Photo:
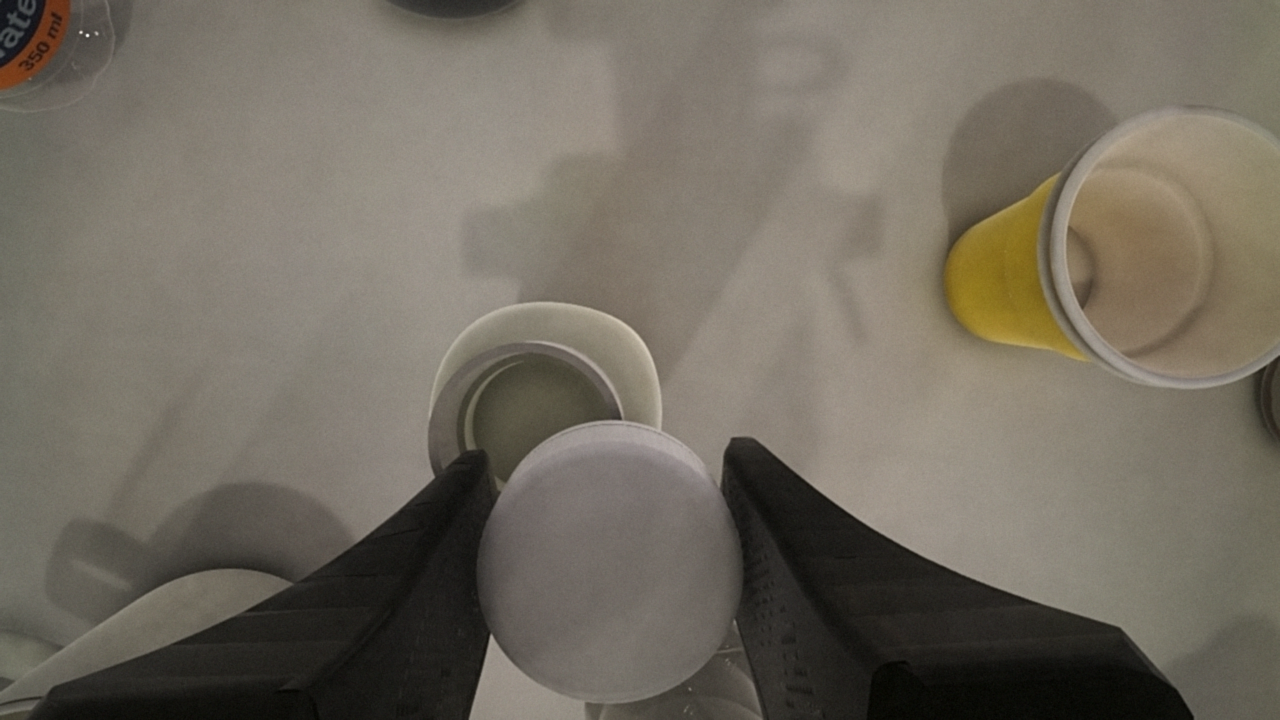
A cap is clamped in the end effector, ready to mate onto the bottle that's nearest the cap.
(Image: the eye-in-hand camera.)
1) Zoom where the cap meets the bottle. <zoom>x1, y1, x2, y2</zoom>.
<zoom>350, 120, 950, 720</zoom>
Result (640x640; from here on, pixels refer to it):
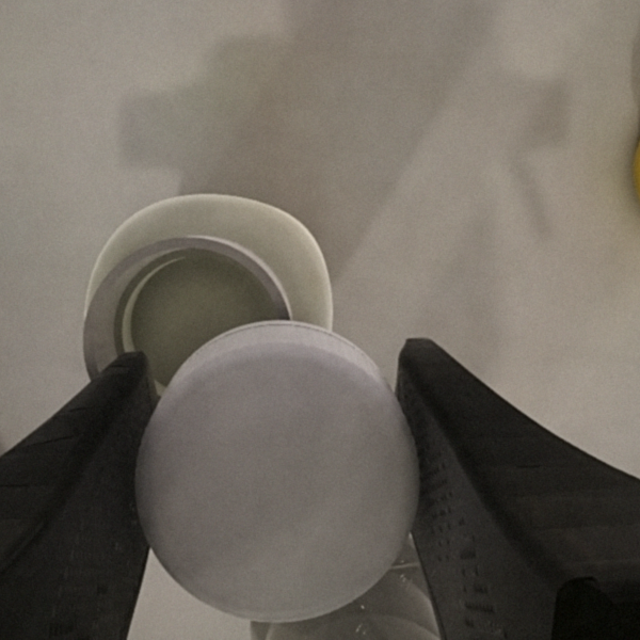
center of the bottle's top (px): (188, 341)
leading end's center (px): (279, 444)
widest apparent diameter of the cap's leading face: 251 px
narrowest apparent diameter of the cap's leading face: 244 px
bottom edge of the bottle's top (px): (188, 446)
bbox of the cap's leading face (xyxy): [153, 320, 403, 565]
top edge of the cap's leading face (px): (279, 320)
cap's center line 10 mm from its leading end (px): (278, 467)
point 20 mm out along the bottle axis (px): (171, 360)
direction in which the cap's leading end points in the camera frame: [-0.03, -0.07, 1.00]
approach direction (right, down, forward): [-0.05, -0.01, 1.00]
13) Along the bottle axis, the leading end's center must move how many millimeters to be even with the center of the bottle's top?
Hard to tell when looking along the axis: roughly 0 to 11 mm. A side view would settle it.
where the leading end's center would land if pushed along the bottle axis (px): (279, 437)
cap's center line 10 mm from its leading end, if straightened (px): (279, 463)
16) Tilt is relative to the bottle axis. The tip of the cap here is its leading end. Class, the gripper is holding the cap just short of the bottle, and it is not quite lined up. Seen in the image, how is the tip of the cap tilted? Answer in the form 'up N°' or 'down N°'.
up 4°
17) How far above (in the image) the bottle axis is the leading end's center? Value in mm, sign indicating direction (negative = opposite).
-16
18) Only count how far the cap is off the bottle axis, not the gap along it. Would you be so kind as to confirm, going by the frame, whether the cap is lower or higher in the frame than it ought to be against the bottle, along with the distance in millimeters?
Lower, 16 mm
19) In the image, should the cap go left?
Yes
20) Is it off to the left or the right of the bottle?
right
